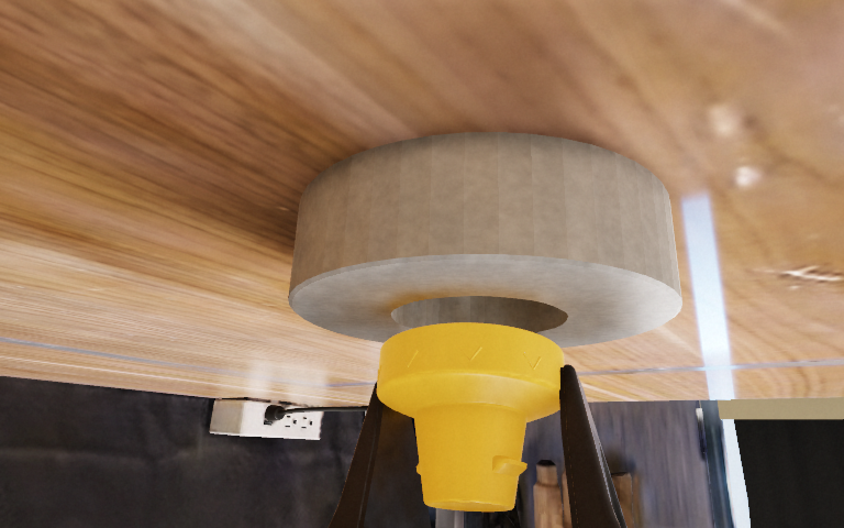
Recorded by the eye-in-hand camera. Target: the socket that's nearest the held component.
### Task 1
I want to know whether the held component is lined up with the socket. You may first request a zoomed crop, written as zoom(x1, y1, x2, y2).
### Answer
zoom(290, 158, 660, 528)
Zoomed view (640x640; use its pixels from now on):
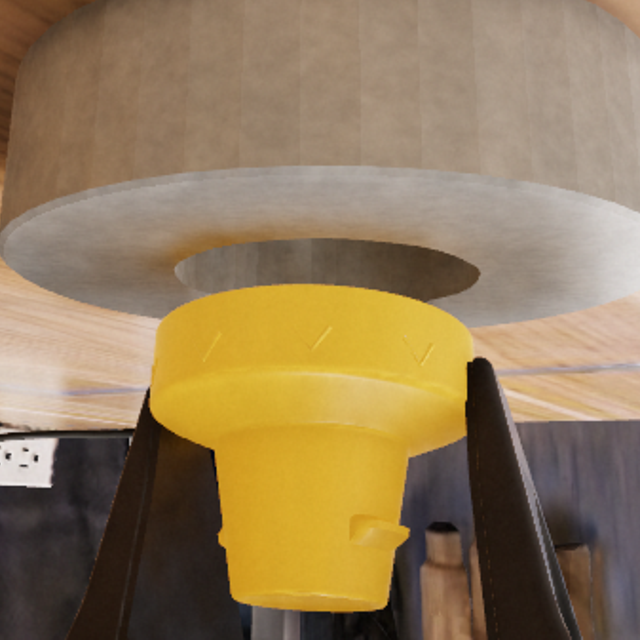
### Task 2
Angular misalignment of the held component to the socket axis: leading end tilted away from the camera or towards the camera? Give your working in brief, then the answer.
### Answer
If it were straight, the held component would be seen about 81° from end-on
It's seen about 71° from end-on
Its back end leans 81 - 71 = 10° towards the camera, so its leading end points away from the camera
Final answer: Away
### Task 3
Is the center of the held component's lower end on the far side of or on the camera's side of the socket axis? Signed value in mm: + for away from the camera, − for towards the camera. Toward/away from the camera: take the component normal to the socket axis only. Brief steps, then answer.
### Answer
Leading end at (311, 345), socket at (324, 278)
Gap along the axis ≈ 11.4 mm
Pushed straight in, it lands at (312, 259)
Its miss has a component of 18.8 px towards the camera
Scale that way ≈ 1.71 px/mm
Offset = 18.8 / 1.71 = 11.0 mm
Final answer: -11.0
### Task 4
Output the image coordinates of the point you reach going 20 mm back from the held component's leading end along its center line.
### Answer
(309, 506)
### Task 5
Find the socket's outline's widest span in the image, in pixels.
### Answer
305
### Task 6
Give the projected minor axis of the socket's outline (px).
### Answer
70
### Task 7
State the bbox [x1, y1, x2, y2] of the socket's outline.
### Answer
[174, 238, 479, 308]
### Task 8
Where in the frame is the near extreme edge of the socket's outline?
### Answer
(326, 238)
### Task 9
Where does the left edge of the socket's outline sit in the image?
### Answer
(175, 276)
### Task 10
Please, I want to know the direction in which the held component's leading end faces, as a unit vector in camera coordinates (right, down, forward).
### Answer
[0.06, -0.87, 0.48]
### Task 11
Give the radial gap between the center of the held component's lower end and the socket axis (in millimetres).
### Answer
11.1
